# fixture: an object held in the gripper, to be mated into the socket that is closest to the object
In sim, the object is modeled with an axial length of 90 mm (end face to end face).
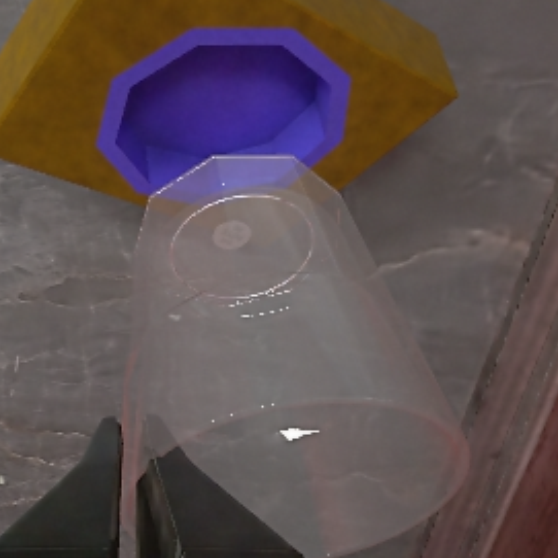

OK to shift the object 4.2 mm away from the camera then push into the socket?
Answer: No. That move goes the wrong way. Swing the object's back end 11° away from the camera, pivoting on its leading end. Move the object 4.2 mm towards the camera. Then push it straight in.
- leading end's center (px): (238, 232)
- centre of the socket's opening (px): (224, 127)
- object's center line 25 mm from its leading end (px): (251, 292)
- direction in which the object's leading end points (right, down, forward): [-0.10, -0.76, 0.65]
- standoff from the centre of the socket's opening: 39.4 mm
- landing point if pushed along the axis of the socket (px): (222, 136)
